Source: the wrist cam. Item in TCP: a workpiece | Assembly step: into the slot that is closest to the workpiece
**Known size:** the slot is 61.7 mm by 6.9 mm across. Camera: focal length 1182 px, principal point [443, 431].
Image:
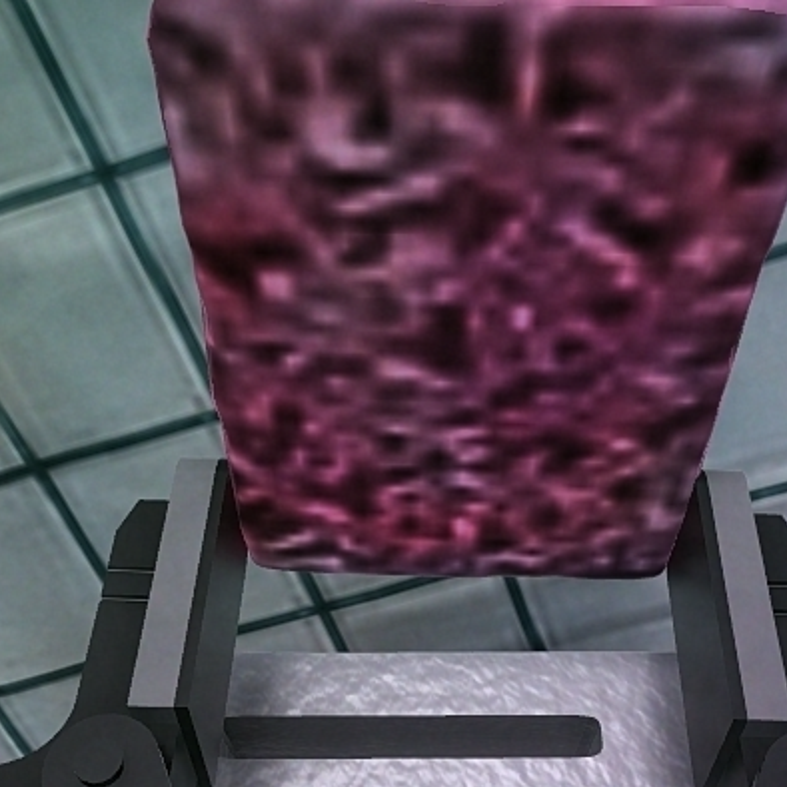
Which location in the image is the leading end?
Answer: [459, 566]
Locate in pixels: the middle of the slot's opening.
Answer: [408, 736]
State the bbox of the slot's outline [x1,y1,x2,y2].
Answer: [211, 714, 603, 759]
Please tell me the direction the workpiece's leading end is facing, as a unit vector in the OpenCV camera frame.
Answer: [-0.02, 0.64, 0.77]
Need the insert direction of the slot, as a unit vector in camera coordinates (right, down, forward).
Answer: [0.00, 0.49, 0.87]
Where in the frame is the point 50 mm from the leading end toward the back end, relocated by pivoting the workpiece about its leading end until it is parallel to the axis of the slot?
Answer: [466, 383]
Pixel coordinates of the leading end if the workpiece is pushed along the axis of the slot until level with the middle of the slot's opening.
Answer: [456, 636]
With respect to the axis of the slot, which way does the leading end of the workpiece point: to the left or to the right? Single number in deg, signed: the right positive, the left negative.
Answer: -1
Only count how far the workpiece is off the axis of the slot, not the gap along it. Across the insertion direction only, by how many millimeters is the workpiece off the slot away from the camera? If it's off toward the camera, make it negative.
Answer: +16.5 mm
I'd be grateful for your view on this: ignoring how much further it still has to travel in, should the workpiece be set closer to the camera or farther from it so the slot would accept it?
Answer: closer
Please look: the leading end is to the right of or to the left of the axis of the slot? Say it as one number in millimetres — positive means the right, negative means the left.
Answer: 8.2
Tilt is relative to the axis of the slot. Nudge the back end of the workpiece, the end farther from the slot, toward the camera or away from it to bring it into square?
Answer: Toward the camera
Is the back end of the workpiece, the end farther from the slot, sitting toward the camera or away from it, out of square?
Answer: Away from it
